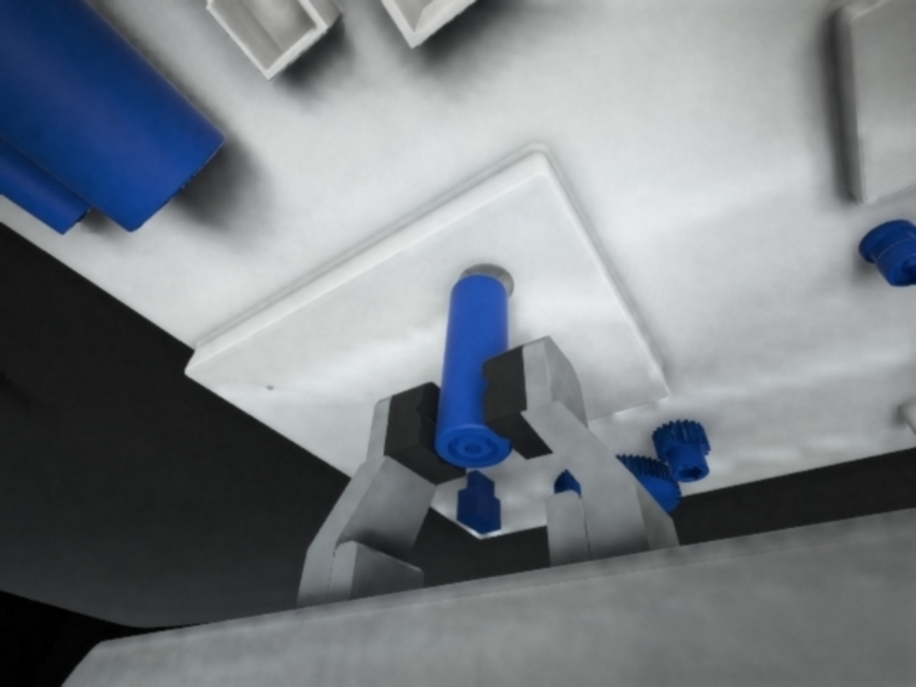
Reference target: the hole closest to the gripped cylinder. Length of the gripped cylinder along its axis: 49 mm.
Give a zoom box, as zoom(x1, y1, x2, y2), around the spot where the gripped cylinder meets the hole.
zoom(320, 220, 640, 540)
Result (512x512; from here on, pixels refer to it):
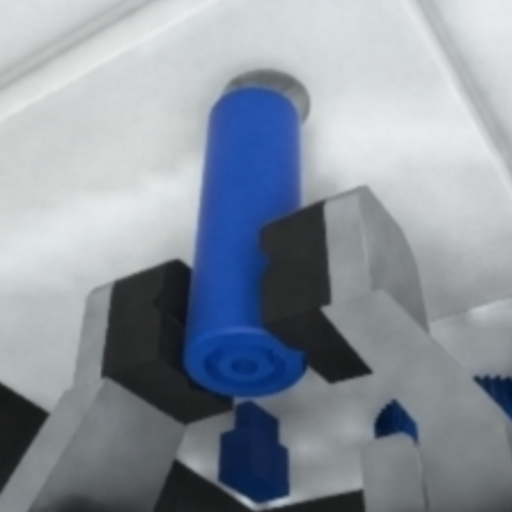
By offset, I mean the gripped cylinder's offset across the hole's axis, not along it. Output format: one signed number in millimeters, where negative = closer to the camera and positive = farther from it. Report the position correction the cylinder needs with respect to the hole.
4.1
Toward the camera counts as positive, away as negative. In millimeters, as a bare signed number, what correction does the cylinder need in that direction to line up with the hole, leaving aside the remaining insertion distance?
-4.1
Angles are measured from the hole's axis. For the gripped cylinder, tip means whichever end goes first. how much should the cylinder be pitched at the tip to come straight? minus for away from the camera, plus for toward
+2°
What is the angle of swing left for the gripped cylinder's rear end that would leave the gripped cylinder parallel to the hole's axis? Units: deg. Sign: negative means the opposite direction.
-1
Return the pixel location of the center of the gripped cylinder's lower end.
(254, 123)
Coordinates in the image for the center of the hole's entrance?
(264, 106)
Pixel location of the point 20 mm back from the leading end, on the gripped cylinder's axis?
(250, 205)
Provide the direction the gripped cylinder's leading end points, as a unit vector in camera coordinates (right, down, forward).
[0.06, -0.71, 0.70]
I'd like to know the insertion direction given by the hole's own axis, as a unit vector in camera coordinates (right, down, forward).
[0.04, -0.73, 0.69]
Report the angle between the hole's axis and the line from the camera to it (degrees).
40 degrees
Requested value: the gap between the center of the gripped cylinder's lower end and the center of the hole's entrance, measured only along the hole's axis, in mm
9.3 mm
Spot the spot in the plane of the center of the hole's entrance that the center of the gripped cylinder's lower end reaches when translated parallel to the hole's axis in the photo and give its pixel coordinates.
(254, 89)
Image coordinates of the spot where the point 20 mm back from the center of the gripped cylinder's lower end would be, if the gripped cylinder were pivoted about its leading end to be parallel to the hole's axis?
(252, 207)
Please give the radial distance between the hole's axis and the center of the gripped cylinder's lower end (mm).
4.5 mm
